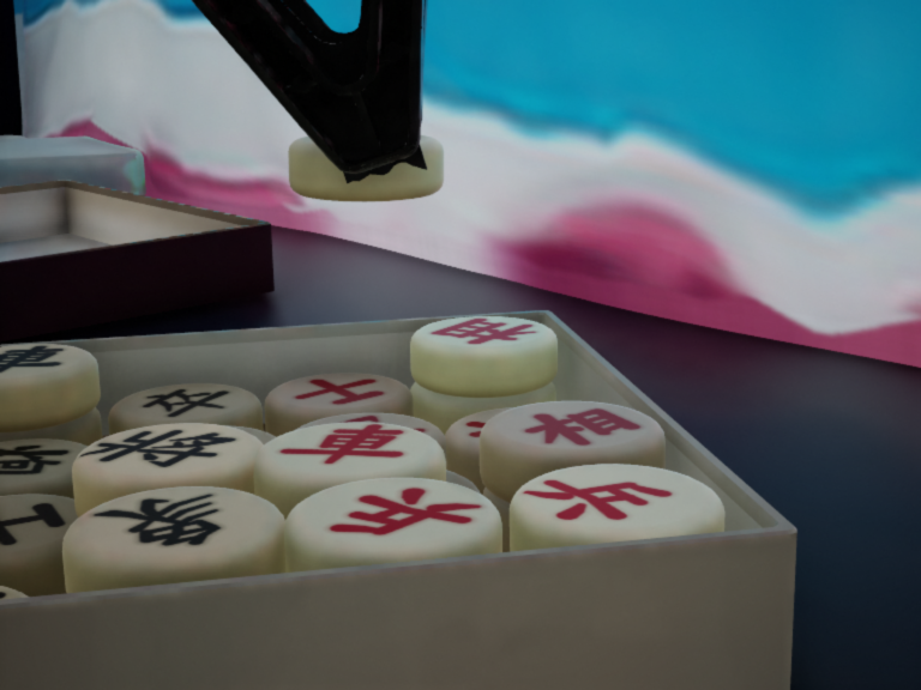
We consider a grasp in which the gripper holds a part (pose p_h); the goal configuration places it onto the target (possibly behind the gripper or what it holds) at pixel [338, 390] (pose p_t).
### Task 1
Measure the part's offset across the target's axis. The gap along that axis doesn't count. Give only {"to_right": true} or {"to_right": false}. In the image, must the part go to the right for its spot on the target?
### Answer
{"to_right": false}
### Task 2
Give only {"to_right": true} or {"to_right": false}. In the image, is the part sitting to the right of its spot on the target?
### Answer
{"to_right": true}
